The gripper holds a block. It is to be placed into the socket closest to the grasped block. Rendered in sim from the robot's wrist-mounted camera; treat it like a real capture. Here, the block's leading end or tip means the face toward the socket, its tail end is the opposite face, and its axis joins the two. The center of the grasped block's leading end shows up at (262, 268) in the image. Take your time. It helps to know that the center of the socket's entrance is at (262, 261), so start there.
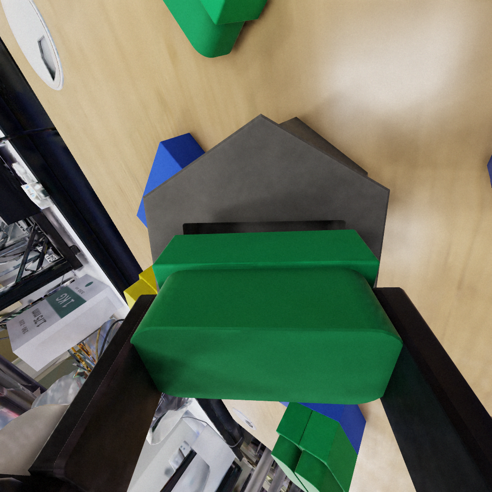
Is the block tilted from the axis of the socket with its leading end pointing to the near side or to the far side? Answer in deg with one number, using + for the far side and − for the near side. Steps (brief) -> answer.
Leading end at (262, 268)
30 mm back along its center line: (261, 335)
If it were straight, that would be at (263, 312)
The difference has a component of 24.8 px to the far side
At about 3.34 px/mm, that's 24.8 / 3.34 = 7.4 mm
Its tail end leans asin(7.4 / 30) = 14° that way, so its leading end points to the near side
Answer: -14
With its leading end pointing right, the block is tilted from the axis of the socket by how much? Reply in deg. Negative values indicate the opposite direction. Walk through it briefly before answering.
Leading end at (262, 268)
30 mm back along its center line: (261, 335)
If it were straight, that would be at (263, 312)
The difference has a component of 2.6 px left
At about 3.86 px/mm, that's 2.6 / 3.86 = 0.7 mm
Its tail end leans asin(0.7 / 30) = 1° that way, so its leading end points right
Answer: 1
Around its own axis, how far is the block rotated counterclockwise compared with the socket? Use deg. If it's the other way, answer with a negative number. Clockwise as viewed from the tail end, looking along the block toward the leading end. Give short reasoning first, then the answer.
Across its leading end, its midline runs from (182, 269) to (348, 267)
Matched to the socket, that would run from (182, 268) to (348, 268)
So it's rolled about 1° counterclockwise
Answer: 1
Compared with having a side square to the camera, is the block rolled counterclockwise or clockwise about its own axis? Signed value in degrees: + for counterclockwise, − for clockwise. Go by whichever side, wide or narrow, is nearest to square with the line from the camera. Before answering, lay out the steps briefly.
Across its leading end, its midline runs from (182, 269) to (348, 267)
Square to the camera, that would run from (181, 266) to (348, 270)
So it's rolled about 3° counterclockwise
Answer: 3
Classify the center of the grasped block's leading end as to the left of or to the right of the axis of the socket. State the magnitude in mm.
0.0 mm
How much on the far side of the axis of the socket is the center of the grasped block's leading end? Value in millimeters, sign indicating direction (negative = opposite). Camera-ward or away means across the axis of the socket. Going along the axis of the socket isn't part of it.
-0.4
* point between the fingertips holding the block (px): (262, 310)
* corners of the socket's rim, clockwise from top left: (182, 223), (345, 219), (339, 297), (190, 296)
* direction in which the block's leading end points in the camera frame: [0.07, -0.50, 0.86]
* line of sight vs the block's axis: 36°
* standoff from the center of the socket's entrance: 9.6 mm
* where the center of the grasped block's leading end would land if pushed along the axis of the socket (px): (262, 260)
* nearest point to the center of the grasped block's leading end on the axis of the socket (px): (262, 269)
